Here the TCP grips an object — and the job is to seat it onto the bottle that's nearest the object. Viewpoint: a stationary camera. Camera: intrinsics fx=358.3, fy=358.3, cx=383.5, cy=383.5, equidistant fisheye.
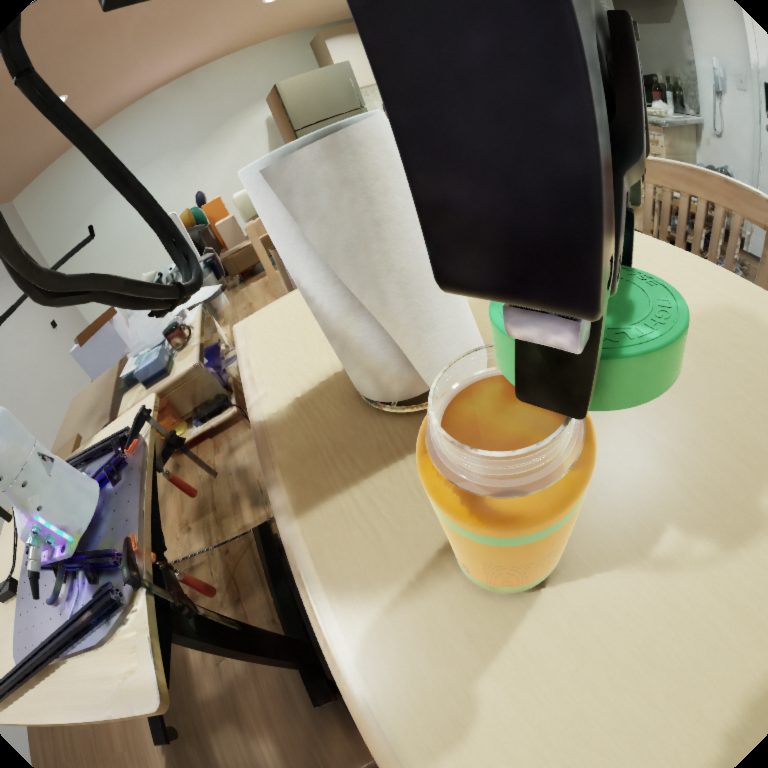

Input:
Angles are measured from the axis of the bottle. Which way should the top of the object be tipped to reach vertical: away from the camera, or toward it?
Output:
toward
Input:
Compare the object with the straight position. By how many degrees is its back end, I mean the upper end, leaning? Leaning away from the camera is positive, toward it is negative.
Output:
+7.7°
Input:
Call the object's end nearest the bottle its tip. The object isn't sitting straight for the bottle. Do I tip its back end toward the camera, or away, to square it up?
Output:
Toward
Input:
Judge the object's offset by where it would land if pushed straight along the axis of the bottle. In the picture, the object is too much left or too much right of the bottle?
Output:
Too much right
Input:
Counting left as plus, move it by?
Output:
33.6 mm
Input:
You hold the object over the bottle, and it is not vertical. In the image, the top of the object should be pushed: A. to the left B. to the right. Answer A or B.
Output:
B
